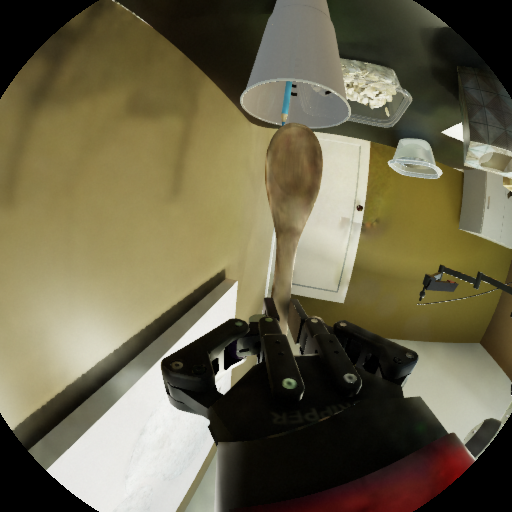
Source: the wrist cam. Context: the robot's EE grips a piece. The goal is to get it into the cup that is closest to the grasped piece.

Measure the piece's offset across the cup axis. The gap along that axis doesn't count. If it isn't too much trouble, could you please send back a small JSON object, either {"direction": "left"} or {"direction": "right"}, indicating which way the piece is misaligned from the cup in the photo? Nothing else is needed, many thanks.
{"direction": "right"}
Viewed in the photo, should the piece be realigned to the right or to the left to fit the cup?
Left
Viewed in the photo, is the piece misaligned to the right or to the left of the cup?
Right
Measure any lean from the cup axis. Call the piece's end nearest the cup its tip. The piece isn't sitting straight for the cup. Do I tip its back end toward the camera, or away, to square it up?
Away
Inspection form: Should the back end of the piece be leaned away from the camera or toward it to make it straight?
The back end should be leaned 7.4° away from the camera.
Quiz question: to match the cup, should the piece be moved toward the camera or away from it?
Away from it
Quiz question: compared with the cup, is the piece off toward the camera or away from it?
Toward it
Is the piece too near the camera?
Yes
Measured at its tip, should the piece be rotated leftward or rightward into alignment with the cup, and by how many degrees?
Rightward, 2.3°
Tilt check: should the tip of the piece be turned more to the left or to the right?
right
